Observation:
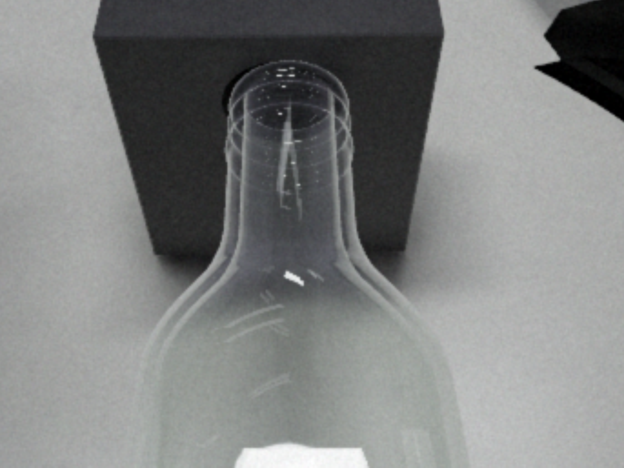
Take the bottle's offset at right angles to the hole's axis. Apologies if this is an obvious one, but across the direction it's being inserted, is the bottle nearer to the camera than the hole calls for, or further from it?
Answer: nearer
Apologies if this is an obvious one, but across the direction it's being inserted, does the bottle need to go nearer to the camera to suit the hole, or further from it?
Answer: further
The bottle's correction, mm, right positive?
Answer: -2 mm
